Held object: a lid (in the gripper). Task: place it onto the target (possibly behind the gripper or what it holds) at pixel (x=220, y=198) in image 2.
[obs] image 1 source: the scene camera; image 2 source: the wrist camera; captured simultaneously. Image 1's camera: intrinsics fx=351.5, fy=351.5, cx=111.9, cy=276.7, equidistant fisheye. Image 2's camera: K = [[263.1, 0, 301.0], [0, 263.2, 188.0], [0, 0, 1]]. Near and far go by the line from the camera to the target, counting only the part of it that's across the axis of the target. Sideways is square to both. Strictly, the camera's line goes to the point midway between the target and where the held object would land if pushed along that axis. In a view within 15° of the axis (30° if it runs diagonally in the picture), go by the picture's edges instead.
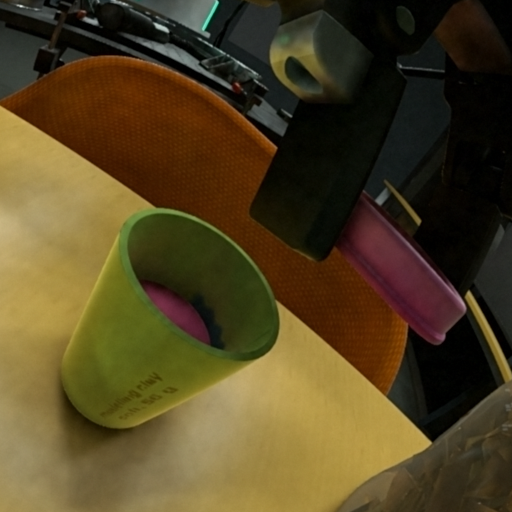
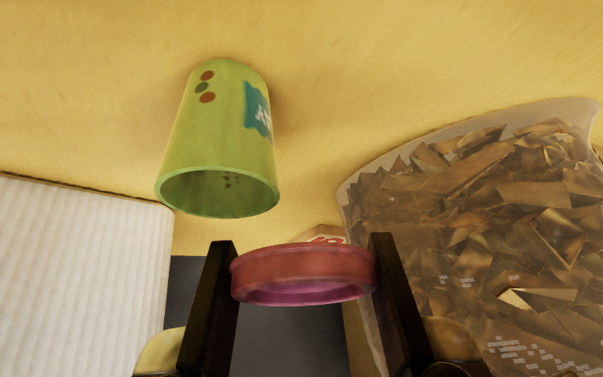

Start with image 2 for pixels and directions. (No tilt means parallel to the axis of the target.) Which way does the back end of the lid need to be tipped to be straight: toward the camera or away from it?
The back end needs to be tipped away from the camera.

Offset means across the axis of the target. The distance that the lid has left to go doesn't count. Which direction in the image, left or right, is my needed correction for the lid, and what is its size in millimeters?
Left, 29.6 mm

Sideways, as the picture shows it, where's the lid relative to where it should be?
Too far right
